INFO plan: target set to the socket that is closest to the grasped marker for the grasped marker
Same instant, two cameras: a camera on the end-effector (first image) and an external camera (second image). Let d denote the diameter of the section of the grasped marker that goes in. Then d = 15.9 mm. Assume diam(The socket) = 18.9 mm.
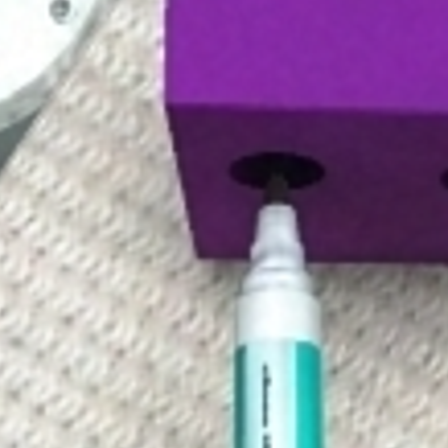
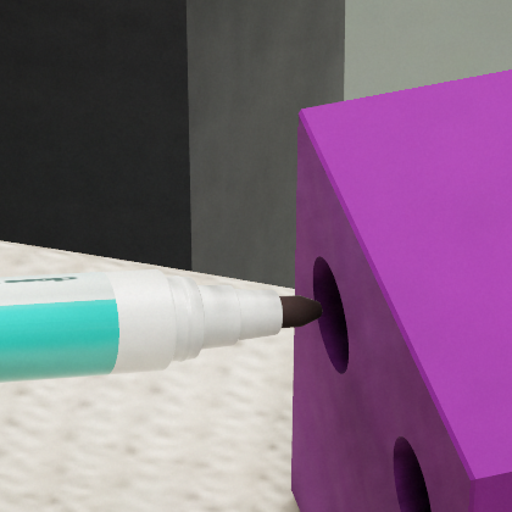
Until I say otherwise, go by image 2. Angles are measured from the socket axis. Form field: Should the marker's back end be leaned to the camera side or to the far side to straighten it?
The back end should be leaned 8° to the far side.
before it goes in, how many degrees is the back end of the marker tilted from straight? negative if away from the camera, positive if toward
+8°
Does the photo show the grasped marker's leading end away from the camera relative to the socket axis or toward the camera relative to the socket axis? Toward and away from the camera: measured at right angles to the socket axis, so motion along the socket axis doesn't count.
Toward
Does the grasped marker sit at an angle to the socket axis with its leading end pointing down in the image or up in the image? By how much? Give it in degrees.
7 degrees down
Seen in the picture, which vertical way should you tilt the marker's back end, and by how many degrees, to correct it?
Down, 7°
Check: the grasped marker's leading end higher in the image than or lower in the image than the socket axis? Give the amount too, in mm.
1 mm higher
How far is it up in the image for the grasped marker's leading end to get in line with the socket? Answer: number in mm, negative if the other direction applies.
-1
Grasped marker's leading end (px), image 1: [276, 177]
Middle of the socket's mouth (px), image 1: [276, 172]
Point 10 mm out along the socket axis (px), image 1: [275, 223]
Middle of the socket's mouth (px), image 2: [330, 315]
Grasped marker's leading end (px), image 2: [320, 309]
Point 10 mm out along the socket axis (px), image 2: [269, 327]
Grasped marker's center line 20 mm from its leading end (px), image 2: [201, 317]
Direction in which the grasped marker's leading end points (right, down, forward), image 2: [0.94, -0.04, 0.34]
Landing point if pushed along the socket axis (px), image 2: [330, 307]
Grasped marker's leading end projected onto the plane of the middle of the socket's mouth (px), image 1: [277, 168]
